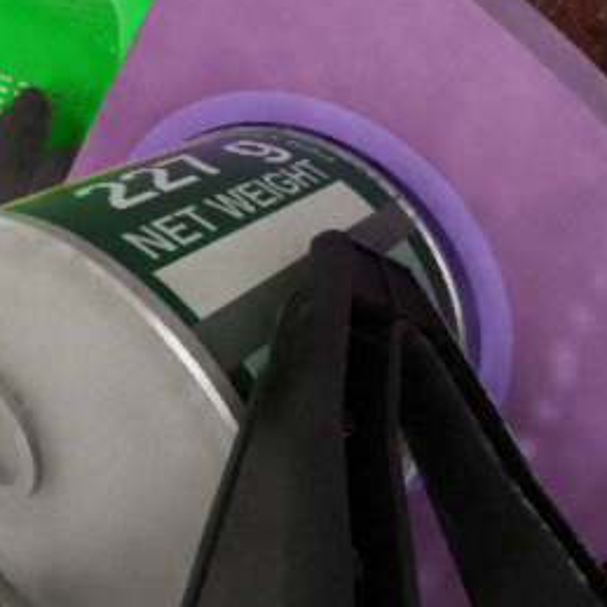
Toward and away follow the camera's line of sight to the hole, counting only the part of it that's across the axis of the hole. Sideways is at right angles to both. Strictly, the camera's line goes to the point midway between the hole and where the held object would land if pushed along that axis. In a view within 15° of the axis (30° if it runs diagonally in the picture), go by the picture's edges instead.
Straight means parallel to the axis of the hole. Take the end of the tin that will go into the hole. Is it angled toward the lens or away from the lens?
Away from the lens

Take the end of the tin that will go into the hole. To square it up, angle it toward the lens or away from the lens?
Toward the lens

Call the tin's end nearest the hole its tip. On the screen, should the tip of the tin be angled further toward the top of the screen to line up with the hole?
Yes

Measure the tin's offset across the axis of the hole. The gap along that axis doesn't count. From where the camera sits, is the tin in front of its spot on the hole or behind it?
in front
